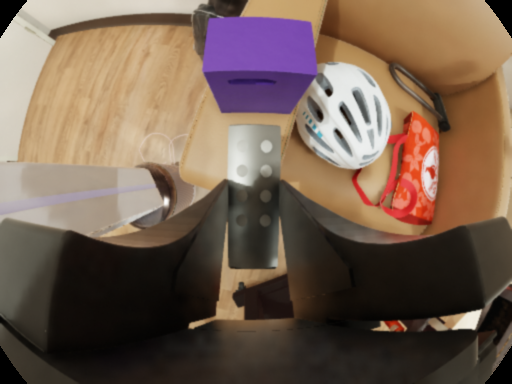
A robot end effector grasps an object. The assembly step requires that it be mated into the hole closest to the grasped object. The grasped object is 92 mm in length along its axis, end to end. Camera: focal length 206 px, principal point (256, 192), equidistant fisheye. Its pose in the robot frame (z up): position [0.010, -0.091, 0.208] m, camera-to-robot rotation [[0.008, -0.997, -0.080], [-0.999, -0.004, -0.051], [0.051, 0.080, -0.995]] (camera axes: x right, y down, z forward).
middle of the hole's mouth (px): (252, 81)
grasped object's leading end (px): (254, 125)
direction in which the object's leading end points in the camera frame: [0.01, -1.00, -0.07]
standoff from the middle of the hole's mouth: 33 mm
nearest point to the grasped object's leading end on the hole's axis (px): (251, 127)
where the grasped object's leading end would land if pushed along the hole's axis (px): (255, 78)
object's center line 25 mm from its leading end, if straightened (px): (254, 165)
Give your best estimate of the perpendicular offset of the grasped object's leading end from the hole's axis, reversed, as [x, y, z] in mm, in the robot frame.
[0.0, 1.9, -4.9]
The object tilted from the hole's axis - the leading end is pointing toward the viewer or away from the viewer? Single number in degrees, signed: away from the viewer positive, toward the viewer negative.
1
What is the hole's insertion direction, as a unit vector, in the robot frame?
[1.00, 0.00, 0.00]
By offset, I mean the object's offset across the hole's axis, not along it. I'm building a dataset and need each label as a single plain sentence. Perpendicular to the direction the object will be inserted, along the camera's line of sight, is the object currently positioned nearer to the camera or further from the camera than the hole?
It is positioned nearer to the camera.
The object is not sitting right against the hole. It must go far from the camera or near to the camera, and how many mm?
Far from the camera, by 5 mm.
